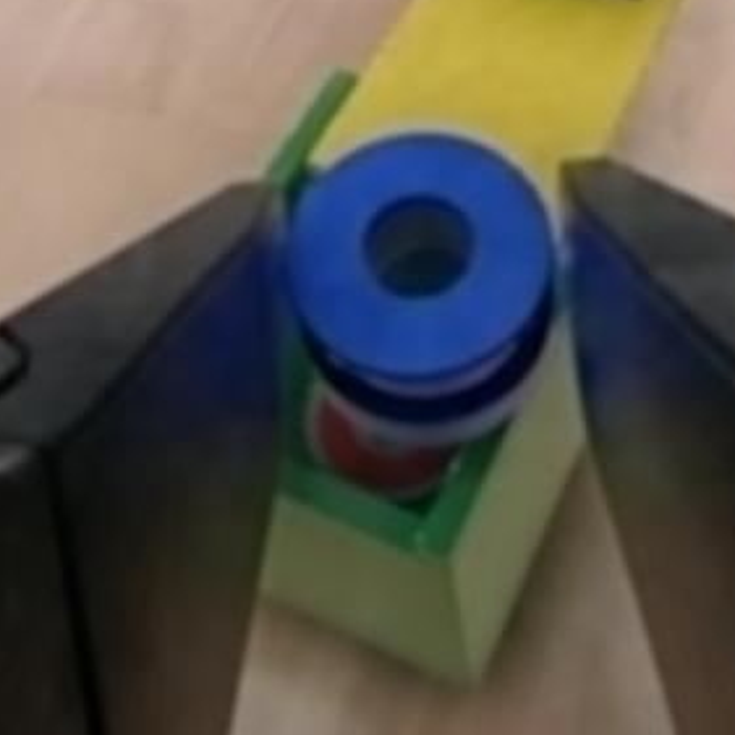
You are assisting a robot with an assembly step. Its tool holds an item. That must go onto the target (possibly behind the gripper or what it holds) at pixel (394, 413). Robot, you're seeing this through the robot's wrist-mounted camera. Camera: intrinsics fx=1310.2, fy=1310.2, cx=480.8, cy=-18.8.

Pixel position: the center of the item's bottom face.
(430, 323)
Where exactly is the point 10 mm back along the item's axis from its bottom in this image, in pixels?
(422, 269)
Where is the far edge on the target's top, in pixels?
(380, 332)
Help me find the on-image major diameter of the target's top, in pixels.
188 px
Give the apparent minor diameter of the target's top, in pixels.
171 px
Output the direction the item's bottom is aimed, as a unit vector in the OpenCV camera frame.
[0.04, 0.62, 0.79]
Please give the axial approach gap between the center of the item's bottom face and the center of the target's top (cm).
3.1 cm
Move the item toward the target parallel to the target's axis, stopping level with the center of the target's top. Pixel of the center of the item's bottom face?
(456, 487)
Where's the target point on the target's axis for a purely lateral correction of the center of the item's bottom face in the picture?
(357, 243)
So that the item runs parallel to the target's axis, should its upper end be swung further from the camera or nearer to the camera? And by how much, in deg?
further, 7 degrees
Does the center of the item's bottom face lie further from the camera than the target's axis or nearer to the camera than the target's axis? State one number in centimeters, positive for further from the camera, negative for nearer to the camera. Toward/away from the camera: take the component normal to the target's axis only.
-0.9
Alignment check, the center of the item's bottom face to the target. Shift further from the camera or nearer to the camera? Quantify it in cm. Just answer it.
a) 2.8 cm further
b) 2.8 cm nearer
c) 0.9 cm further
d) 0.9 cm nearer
c
